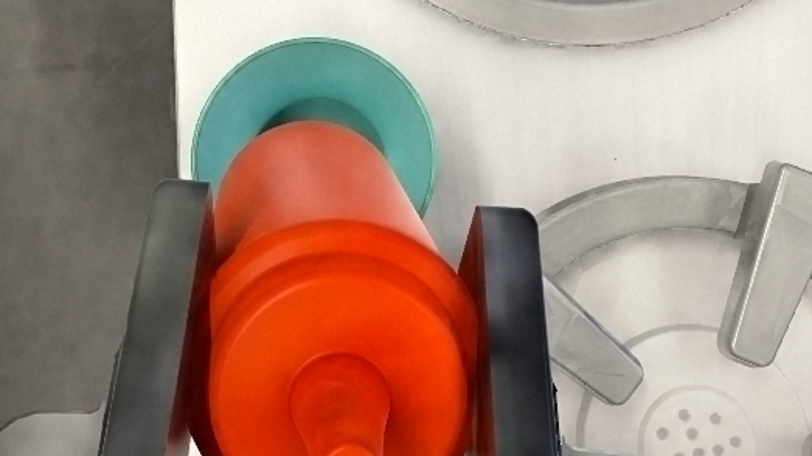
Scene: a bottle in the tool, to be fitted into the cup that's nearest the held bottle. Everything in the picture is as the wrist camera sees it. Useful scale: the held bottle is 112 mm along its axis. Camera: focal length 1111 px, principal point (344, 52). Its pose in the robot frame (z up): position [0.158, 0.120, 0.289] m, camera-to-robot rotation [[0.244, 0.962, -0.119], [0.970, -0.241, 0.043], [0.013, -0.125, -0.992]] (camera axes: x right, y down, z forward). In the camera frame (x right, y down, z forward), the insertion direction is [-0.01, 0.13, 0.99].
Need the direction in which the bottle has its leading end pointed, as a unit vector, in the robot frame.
[-0.20, 0.00, -0.98]
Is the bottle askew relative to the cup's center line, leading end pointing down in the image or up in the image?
up
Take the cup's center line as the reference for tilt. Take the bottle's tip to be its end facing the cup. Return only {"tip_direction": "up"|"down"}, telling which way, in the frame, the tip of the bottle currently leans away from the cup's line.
{"tip_direction": "up"}
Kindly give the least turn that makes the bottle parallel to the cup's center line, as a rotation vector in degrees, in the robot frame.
[0, -12, 0]
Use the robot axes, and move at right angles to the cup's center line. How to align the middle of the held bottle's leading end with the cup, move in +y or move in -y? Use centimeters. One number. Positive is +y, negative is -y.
+0.32
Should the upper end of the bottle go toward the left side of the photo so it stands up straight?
Yes
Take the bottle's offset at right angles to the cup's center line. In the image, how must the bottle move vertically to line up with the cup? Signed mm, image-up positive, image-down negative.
+10.1 mm
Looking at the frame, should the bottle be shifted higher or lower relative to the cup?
Higher
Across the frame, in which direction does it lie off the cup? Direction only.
left
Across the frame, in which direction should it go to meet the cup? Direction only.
right
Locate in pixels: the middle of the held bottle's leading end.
(309, 211)
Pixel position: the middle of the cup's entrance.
(314, 159)
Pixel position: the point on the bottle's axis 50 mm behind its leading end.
(321, 286)
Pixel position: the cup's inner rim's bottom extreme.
(313, 279)
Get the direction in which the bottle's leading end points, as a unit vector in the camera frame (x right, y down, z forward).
[-0.07, -0.07, 1.00]
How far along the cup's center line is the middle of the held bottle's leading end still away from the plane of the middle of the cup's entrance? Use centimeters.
Can't tell exactly from nearly end-on: roughly 0.00 to 1.70 cm. A side view would settle it.
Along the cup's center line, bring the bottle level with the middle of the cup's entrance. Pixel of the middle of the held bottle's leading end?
(310, 211)
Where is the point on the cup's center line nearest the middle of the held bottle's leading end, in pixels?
(313, 157)
